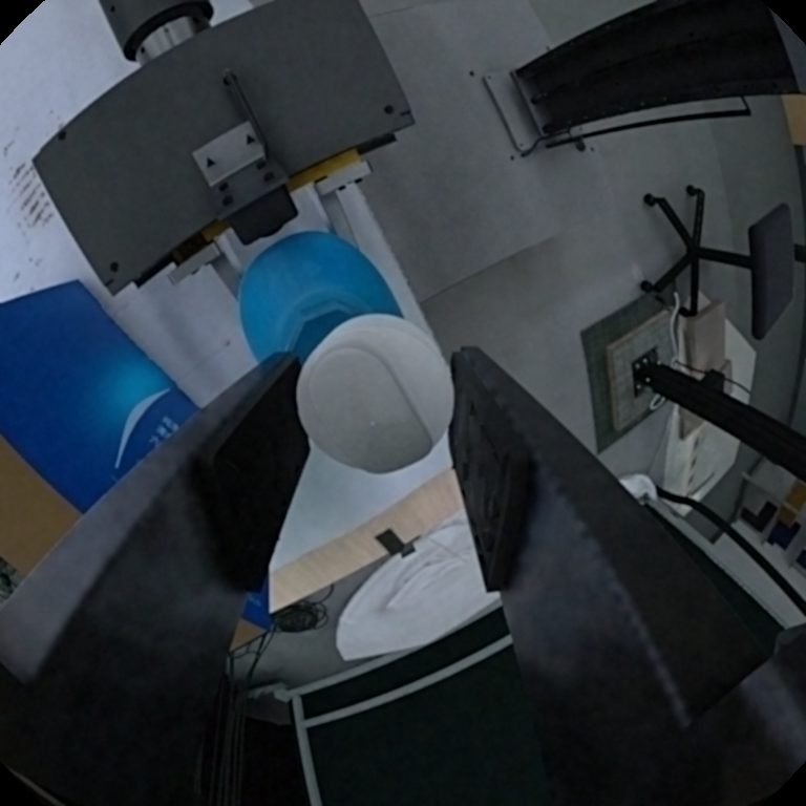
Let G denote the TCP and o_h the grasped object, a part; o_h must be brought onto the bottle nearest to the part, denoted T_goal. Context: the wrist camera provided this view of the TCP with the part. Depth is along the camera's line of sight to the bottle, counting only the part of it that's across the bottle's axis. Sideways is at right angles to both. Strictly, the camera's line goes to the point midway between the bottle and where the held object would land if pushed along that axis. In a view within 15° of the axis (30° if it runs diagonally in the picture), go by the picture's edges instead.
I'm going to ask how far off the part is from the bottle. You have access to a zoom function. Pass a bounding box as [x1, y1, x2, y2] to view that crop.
[250, 240, 510, 500]
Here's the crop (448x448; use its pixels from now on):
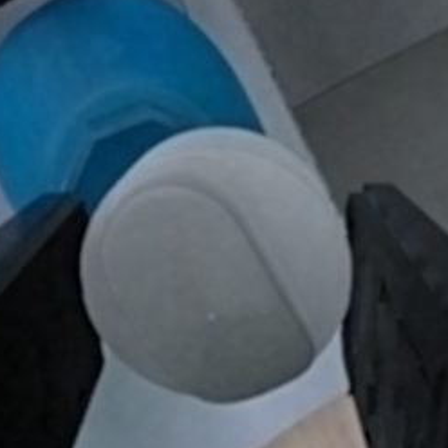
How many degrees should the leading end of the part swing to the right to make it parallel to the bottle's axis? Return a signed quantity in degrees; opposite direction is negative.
-13
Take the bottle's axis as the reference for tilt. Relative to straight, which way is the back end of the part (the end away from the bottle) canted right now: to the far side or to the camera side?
Camera side
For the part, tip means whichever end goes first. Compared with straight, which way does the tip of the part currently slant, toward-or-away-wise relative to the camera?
Away from the camera
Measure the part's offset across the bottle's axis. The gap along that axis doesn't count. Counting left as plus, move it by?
6.2 mm
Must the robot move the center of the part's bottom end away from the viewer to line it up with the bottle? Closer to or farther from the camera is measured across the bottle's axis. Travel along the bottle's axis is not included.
No
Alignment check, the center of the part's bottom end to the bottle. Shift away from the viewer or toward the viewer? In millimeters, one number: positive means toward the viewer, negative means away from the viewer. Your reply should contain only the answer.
6.7
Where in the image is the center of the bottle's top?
(147, 194)
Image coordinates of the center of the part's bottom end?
(220, 239)
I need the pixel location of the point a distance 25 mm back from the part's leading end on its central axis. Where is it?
(210, 318)
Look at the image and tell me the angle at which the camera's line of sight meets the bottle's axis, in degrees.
17°
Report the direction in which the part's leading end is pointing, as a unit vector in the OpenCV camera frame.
[-0.02, -0.39, 0.92]
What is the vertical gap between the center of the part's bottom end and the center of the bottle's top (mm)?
13.5 mm
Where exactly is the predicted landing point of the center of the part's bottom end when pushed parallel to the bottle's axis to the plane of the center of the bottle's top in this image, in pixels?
(201, 211)
